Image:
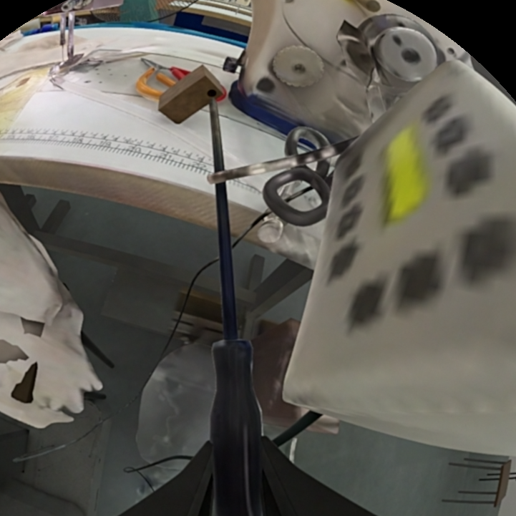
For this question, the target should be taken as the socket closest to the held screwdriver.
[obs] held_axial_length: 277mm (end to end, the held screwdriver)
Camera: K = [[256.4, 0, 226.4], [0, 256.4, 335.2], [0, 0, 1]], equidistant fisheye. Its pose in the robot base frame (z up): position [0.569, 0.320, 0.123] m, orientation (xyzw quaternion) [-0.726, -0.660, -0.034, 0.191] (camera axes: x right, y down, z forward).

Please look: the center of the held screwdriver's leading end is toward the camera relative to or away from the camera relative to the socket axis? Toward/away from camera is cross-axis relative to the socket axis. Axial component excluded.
Away
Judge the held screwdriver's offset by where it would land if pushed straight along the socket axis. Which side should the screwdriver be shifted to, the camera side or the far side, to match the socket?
The camera side, 3.5 mm.
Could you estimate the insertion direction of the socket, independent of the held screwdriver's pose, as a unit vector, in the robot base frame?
[-1.00, 0.00, 0.00]
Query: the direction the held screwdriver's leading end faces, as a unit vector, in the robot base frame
[-1.00, 0.04, 0.08]
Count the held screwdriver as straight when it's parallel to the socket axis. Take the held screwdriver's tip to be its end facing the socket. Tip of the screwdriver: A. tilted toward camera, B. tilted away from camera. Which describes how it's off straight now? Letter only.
A
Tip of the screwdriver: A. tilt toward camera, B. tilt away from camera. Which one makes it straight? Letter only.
B
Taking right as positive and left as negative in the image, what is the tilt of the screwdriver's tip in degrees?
4.3°
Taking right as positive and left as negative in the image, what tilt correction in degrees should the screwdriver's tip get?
-4.3°
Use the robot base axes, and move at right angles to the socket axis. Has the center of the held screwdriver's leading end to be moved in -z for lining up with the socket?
No
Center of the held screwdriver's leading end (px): (212, 98)
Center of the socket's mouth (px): (211, 93)
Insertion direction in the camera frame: [-0.13, -0.97, 0.20]
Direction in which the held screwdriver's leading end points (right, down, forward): [-0.06, -0.99, 0.15]
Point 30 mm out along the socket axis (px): (215, 108)
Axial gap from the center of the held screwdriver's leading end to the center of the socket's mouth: 2.8 mm
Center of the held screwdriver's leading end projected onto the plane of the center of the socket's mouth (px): (212, 96)
